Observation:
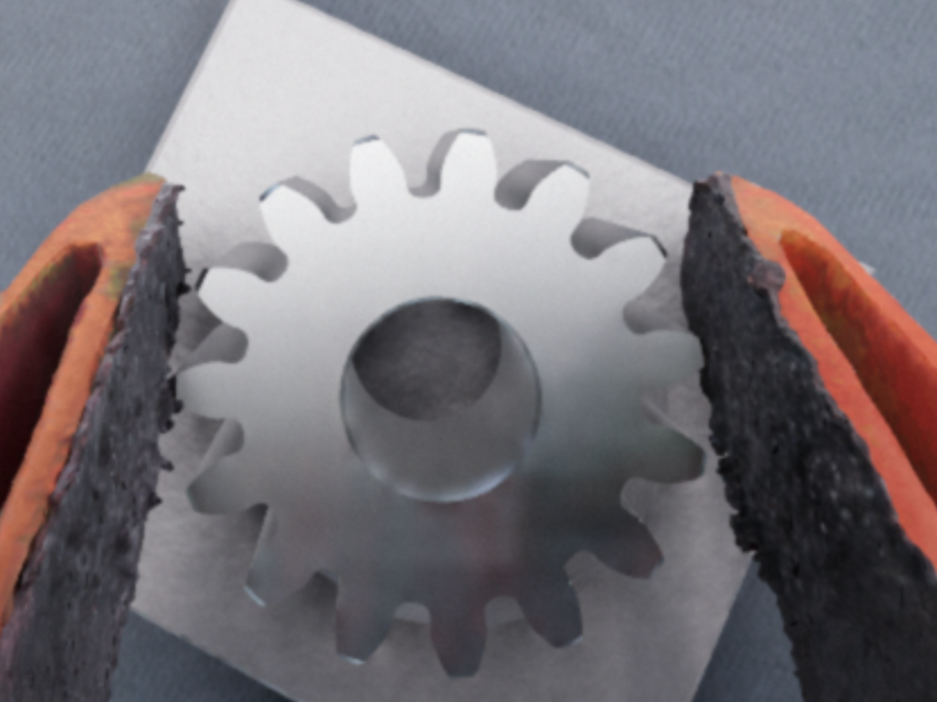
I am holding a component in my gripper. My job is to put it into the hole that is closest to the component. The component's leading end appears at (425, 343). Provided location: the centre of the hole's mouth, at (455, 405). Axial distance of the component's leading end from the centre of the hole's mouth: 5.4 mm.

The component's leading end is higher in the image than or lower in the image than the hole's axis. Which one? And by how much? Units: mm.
higher, 6.8 mm
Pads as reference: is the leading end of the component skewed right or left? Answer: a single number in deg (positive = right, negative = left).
0
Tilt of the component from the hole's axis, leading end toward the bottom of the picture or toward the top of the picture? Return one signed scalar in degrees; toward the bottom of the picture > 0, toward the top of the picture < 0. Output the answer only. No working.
-4
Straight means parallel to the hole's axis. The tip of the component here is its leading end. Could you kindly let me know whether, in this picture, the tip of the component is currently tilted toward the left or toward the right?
The tip is tilted toward the left.
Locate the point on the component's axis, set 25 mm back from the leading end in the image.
(440, 397)
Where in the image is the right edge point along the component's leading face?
(637, 342)
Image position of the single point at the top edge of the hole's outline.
(452, 193)
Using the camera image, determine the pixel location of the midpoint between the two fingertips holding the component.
(432, 269)
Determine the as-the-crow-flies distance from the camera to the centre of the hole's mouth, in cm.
12.4 cm
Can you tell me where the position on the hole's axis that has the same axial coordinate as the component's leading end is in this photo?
(456, 413)
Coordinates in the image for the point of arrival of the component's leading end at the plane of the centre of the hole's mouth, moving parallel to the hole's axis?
(426, 338)
